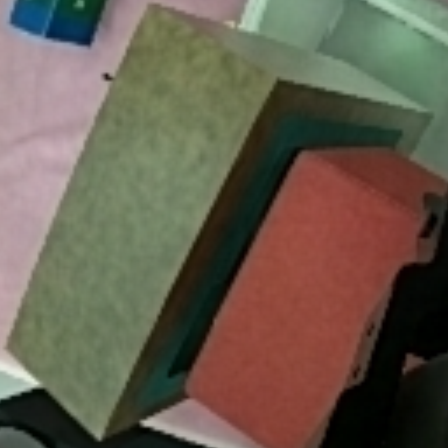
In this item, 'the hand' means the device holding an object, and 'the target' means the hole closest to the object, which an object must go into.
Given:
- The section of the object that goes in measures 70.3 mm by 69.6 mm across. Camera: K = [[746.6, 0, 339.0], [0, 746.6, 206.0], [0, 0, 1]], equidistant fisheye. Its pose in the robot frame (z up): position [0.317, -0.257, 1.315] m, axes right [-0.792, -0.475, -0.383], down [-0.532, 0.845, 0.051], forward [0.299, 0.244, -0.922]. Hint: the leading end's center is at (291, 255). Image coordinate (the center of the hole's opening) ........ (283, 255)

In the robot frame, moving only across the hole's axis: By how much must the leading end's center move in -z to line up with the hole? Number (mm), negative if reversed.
9.9
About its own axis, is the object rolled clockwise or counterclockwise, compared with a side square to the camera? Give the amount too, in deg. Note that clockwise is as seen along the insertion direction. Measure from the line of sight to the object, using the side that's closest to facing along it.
Counterclockwise, 19°
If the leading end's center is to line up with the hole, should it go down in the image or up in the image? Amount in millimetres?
Down, 1.3 mm
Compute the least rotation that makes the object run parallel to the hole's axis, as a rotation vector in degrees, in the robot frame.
[0, 4, -2]
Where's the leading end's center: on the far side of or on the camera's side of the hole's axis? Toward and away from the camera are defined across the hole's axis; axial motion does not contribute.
Camera's side
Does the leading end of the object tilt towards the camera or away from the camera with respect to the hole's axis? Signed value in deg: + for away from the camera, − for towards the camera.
-3
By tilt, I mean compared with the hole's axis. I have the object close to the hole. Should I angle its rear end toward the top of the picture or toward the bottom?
Bottom
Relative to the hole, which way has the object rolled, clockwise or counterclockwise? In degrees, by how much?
0°
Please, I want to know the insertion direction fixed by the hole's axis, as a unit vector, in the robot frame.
[1.00, 0.00, 0.00]
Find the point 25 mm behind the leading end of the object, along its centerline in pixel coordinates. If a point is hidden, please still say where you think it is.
(367, 303)
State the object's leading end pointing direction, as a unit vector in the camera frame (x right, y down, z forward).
[-0.83, -0.50, 0.25]
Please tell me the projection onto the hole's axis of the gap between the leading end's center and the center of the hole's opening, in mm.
5.5 mm
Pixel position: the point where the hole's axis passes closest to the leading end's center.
(298, 266)
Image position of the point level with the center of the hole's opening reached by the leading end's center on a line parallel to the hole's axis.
(276, 244)
